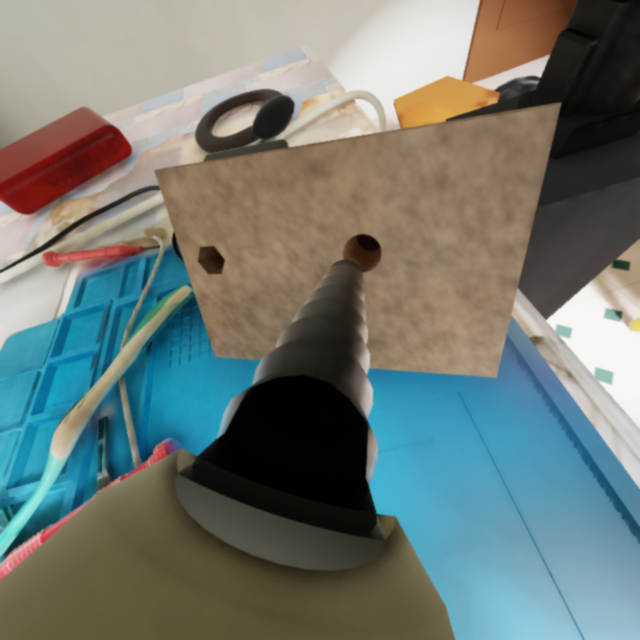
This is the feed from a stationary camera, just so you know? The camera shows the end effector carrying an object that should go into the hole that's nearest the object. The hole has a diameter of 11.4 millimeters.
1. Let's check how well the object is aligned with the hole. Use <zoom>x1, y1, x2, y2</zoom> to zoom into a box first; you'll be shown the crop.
<zoom>260, 160, 460, 360</zoom>
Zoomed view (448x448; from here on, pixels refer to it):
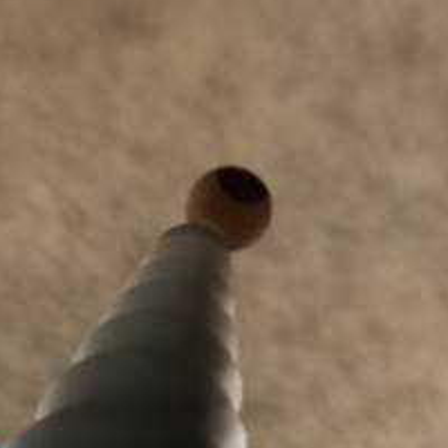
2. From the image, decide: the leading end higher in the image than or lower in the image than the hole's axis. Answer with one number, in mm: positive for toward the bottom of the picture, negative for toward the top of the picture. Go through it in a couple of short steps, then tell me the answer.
Leading end at (190, 261), hole at (228, 210)
Gap along the axis ≈ 34.0 mm
Pushed straight in, it lands at (236, 181)
Its miss has a component of 29.2 px toward the top of the picture
Scale that way ≈ 7.7 px/mm
Offset = 29.2 / 7.7 = 3.8 mm
Answer: -3.8
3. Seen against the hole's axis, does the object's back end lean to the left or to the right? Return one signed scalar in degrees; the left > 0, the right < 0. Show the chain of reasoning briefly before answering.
Leading end at (190, 261)
10 mm back along its center line: (175, 313)
If it were straight, that would be at (164, 307)
The difference has a component of 11.2 px to the right
At about 14.79 px/mm, that's 11.2 / 14.79 = 0.8 mm
Its back end leans asin(0.8 / 10) = 5° that way, so its leading end points to the left
Answer: -5
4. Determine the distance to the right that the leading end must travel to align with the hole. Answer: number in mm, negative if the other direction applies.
-0.7
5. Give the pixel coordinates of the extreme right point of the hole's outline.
(272, 213)
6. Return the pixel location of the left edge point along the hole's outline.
(185, 207)
